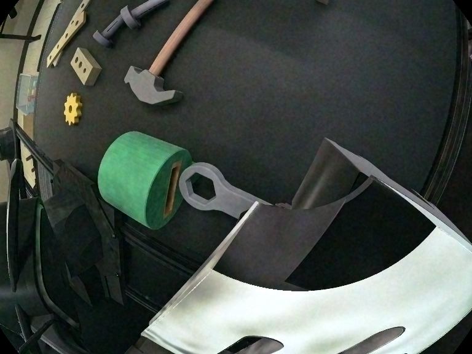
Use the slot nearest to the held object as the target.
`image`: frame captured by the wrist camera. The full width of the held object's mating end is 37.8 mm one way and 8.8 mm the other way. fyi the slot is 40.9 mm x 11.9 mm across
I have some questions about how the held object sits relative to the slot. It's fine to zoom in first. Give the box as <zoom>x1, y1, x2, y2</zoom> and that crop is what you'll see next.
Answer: <zoom>140, 110, 280, 250</zoom>
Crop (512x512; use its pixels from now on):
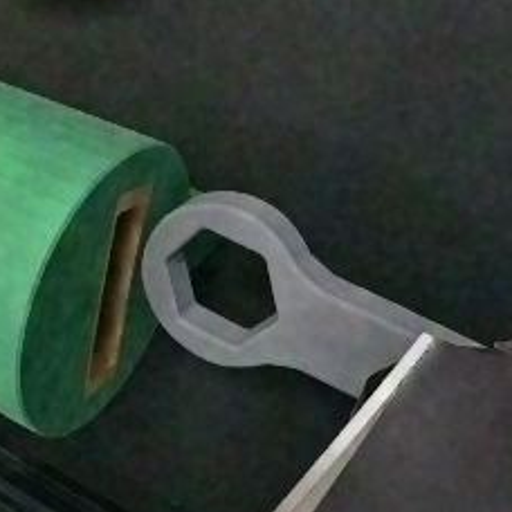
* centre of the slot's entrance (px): (115, 295)

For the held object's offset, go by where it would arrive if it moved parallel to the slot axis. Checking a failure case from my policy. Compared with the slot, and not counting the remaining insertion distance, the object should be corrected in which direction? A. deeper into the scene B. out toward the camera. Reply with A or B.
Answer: B

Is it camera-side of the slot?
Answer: No.
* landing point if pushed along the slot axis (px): (145, 243)

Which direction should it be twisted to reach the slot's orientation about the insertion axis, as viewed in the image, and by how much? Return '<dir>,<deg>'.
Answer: clockwise,7
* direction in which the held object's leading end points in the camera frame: [-0.91, -0.41, 0.10]
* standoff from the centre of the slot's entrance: 2 mm

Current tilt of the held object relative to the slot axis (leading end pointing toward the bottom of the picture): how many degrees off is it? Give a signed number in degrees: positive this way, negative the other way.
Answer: -3

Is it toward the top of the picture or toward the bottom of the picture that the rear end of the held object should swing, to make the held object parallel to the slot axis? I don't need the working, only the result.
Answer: up
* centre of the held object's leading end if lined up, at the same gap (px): (122, 298)
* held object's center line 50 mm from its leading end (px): (360, 346)

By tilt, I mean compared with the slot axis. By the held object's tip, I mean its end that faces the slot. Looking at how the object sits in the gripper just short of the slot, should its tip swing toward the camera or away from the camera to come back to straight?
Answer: Its tip should swing 2° away from the camera.

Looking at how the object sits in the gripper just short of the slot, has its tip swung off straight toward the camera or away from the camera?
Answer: Its tip has swung 2° toward the camera.

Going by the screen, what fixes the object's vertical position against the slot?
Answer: Bring it lower
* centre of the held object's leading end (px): (152, 246)
